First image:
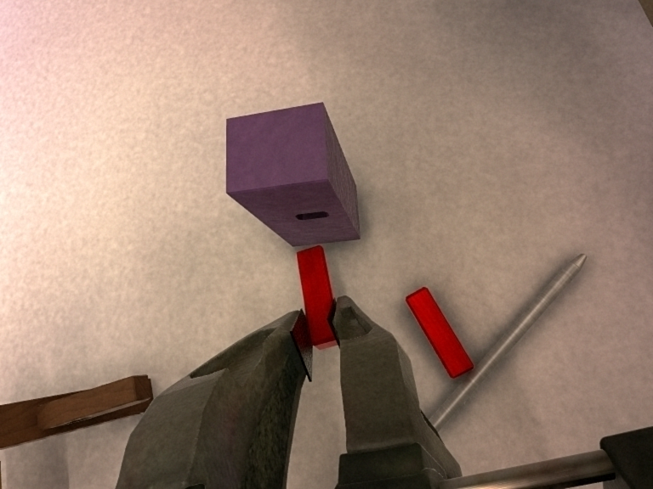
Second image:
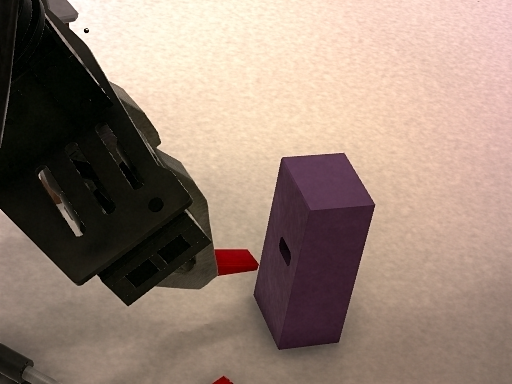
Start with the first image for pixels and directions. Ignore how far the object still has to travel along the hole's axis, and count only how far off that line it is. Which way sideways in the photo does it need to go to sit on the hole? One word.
right
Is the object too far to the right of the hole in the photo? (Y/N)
N
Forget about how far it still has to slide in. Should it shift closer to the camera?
Yes
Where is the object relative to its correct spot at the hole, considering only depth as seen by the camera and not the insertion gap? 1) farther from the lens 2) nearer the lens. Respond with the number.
1
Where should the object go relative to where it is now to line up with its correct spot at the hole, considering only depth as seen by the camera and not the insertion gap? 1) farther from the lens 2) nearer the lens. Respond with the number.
2
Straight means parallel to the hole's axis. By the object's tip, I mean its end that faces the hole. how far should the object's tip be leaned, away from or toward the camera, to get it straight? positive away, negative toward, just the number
-14°
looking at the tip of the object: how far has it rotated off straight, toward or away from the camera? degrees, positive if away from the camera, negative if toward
+14°
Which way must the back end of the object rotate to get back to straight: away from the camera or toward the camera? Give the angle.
Away from the camera, 14°
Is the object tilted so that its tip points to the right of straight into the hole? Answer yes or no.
no
